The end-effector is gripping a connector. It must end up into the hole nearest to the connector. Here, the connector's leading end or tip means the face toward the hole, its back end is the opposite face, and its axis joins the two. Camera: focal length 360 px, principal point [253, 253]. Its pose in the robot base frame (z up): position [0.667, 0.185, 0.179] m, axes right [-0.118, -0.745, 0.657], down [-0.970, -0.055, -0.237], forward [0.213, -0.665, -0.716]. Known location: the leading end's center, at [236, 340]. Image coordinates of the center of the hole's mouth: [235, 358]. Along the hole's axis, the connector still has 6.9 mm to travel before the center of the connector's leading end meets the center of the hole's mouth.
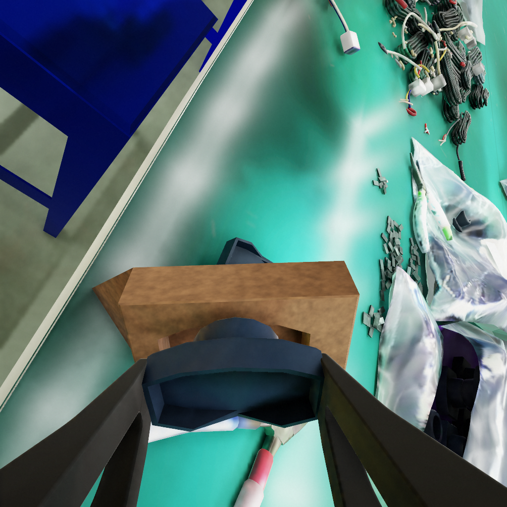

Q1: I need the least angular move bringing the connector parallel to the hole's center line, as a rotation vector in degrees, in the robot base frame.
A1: [0, 1, -1]

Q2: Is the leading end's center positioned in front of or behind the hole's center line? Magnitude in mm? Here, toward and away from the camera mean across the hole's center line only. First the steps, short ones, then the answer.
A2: Leading end at [236, 340], hole at [235, 358]
Gap along the axis ≈ 6.9 mm
Pushed straight in, it lands at [236, 326]
Its miss has a component of 32.0 px toward the viewer
Scale that way ≈ 1.93 px/mm
Offset = 32.0 / 1.93 = 16.6 mm
Final answer: In front, 16.6 mm

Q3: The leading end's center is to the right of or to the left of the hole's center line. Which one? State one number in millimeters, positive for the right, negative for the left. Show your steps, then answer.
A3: Leading end at [236, 340], hole at [235, 358]
Gap along the axis ≈ 6.9 mm
Pushed straight in, it lands at [236, 326]
Its miss has a component of 0.7 px to the right
Scale that way ≈ 2.72 px/mm
Offset = 0.7 / 2.72 = 0.3 mm
Final answer: 0.3

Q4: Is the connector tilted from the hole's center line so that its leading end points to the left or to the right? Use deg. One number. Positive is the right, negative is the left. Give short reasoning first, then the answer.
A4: Leading end at [236, 340]
20 mm back along its center line: [235, 391]
If it were straight, that would be at [236, 390]
The difference has a component of 0.4 px to the left
At about 3.42 px/mm, that's 0.4 / 3.42 = 0.1 mm
Its back end leans asin(0.1 / 20) = 0° that way
Final answer: 0

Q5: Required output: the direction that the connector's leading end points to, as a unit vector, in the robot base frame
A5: [0.72, -0.49, -0.48]

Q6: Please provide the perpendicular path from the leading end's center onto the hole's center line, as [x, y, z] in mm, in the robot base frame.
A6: [-11.6, -6.2, -10.1]

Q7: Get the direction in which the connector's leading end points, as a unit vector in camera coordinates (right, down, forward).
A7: [-0.03, -0.56, 0.83]
